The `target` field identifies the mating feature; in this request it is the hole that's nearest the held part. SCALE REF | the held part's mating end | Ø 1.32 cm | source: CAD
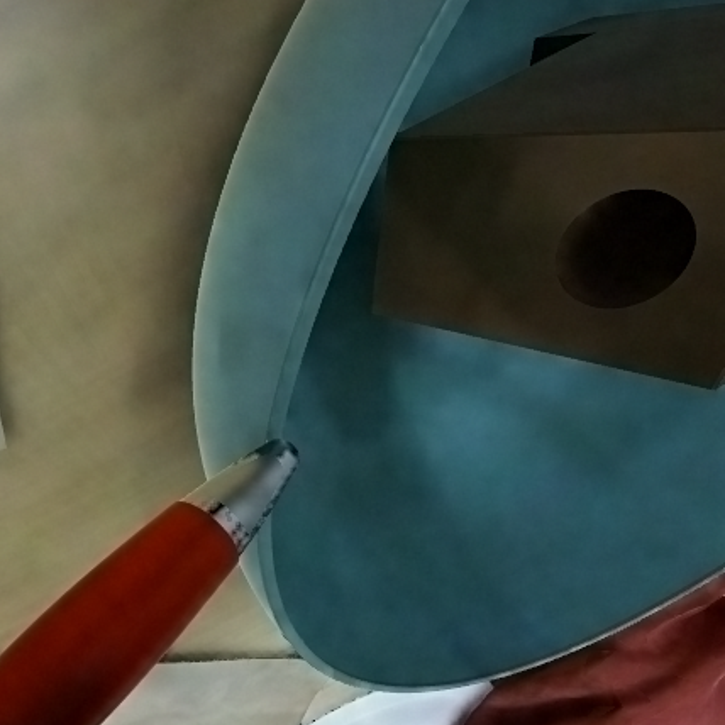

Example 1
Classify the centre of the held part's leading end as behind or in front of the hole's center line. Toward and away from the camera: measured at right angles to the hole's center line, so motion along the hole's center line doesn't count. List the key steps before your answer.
Leading end at [287, 449], hole at [619, 252]
Gap along the axis ≈ 53.7 mm
Pushed straight in, it lands at [572, 269]
Its miss has a component of 48.1 px away from the viewer
Scale that way ≈ 9.27 px/mm
Offset = 48.1 / 9.27 = 5.2 mm
Answer: Behind
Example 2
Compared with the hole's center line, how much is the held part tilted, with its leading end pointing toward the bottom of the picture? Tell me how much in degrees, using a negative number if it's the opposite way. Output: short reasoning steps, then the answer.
Leading end at [287, 449]
30 mm back along its center line: [116, 622]
If it were straight, that would be at [84, 578]
The difference has a component of 54.2 px toward the bottom of the picture
At about 8.92 px/mm, that's 54.2 / 8.92 = 6.1 mm
Its back end leans asin(6.1 / 30) = 12° that way, so its leading end points toward the top of the picture
Answer: -12
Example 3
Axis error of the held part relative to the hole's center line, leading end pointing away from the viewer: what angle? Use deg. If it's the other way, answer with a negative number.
-3
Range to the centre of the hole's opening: 11.0 cm
